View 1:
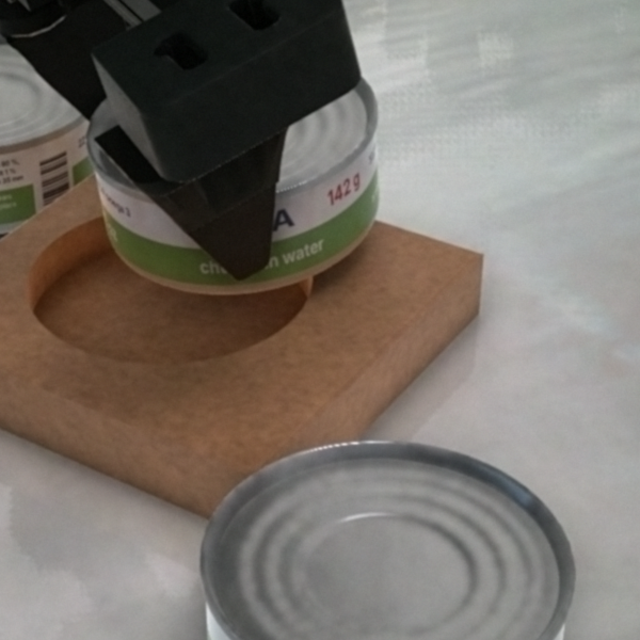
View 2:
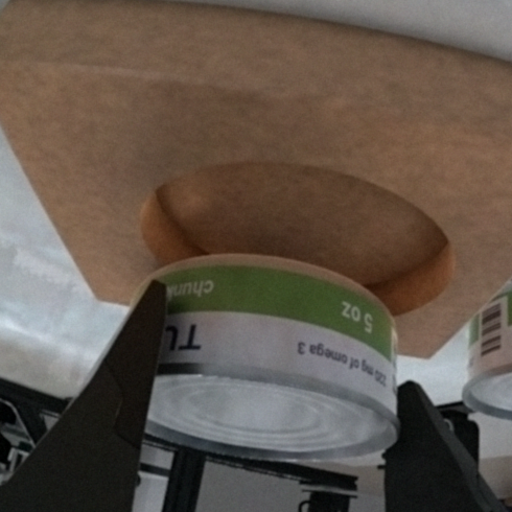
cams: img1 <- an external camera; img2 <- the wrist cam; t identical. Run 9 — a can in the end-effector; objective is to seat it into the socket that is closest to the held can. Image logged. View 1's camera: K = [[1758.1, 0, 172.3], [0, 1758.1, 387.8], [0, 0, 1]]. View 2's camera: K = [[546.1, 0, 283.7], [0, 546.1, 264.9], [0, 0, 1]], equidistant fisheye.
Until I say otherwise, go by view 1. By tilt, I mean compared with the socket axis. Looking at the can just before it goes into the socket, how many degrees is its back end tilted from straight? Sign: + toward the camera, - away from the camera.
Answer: +3°

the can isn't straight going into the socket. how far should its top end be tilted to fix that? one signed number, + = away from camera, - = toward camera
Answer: +3°

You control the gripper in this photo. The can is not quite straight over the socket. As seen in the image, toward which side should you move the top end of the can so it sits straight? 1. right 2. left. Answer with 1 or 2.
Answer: 1

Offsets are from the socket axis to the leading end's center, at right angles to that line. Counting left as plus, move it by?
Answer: 23.0 mm

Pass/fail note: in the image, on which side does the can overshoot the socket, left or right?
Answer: Right

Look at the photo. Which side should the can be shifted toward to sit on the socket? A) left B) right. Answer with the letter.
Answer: A

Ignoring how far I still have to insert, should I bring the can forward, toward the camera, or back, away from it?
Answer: I should bring it forward.

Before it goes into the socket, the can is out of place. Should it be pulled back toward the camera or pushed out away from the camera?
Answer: Pulled back
